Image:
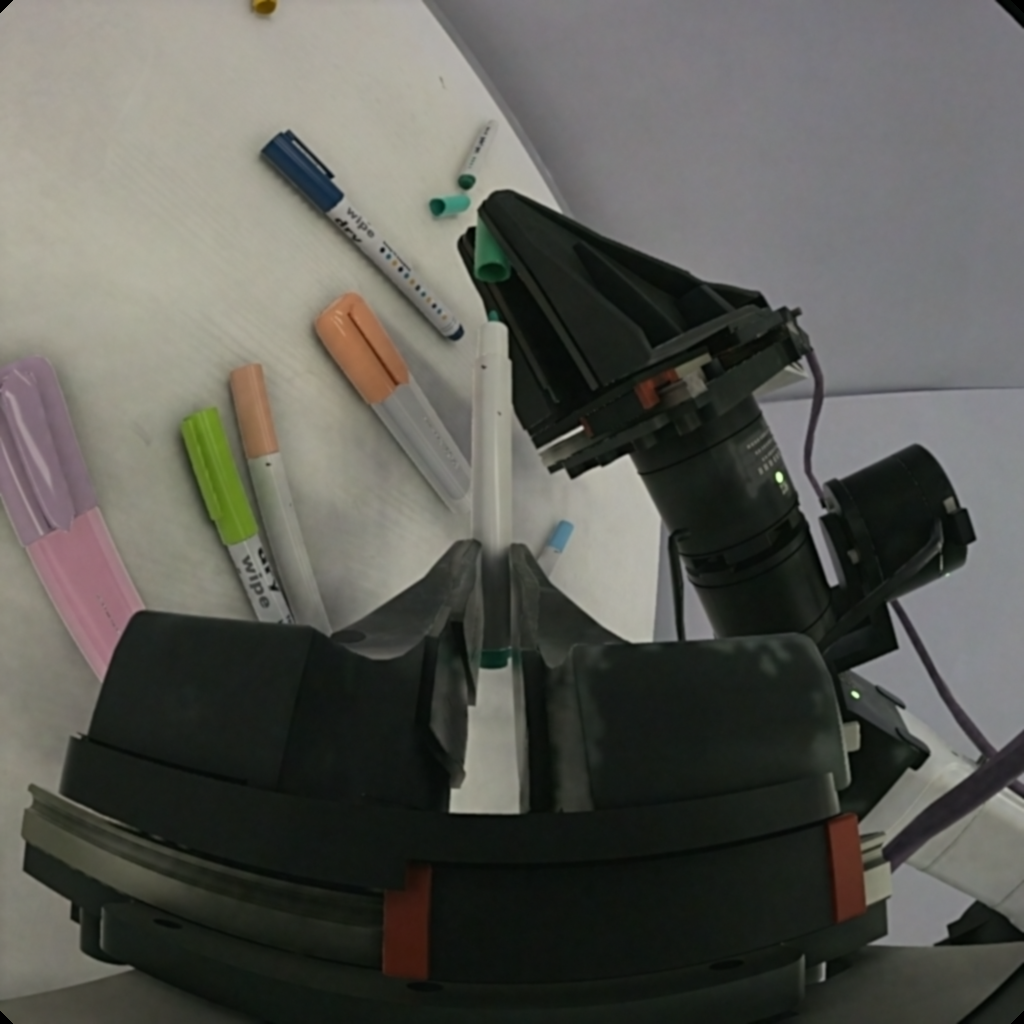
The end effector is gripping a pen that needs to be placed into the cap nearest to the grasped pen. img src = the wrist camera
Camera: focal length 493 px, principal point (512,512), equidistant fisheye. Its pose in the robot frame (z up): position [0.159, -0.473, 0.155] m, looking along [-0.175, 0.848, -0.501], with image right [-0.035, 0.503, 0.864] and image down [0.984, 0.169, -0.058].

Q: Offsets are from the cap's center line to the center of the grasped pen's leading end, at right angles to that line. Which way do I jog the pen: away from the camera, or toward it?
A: toward
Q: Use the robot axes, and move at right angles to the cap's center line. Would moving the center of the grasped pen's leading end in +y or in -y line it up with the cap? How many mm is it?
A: 2.9 mm -y
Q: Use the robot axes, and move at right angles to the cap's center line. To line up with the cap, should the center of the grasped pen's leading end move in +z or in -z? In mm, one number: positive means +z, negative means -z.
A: 1.4
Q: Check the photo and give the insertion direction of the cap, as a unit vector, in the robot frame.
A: [-1.00, 0.00, -0.05]
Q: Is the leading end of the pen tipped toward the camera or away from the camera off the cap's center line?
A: toward
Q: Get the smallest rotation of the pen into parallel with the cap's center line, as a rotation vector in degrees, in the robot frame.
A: [0, -3, -4]
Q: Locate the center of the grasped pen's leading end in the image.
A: (493,311)
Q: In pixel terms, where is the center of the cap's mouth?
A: (492,272)
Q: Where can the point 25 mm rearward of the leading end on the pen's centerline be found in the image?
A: (492,380)
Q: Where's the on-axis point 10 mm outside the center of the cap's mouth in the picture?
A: (492,295)
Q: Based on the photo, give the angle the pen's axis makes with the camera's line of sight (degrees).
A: 60
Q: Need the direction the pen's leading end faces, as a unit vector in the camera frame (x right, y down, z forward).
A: [0.00, -0.99, 0.11]
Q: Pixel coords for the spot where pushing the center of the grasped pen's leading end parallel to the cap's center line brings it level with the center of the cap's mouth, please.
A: (493,278)
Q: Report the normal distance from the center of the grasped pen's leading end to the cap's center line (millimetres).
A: 3.3
